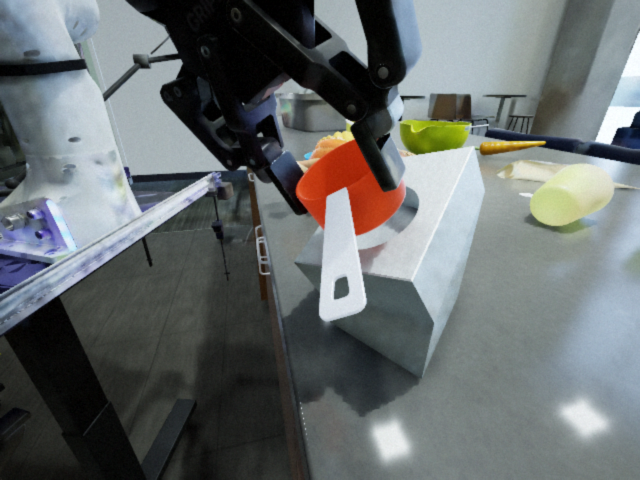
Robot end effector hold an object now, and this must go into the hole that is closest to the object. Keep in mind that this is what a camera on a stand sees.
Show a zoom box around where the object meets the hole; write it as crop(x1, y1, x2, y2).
crop(280, 120, 450, 290)
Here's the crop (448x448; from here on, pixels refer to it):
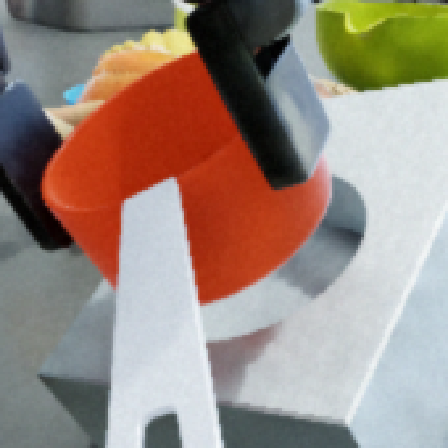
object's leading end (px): (220, 232)
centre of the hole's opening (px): (244, 250)
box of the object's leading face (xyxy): [121, 159, 331, 313]
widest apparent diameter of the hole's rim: 249 px
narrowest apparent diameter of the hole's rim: 140 px
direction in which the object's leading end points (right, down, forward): [0.50, 0.68, 0.53]
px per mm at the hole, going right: 3.9
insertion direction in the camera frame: [0.49, 0.68, 0.55]
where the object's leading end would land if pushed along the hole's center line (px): (238, 265)

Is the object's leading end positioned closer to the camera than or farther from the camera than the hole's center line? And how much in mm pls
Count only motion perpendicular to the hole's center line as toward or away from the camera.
closer, 4.9 mm

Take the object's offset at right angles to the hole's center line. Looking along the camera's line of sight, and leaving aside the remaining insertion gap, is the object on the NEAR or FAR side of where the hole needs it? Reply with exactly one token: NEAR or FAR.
NEAR
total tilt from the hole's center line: 1 deg
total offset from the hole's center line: 5.8 mm
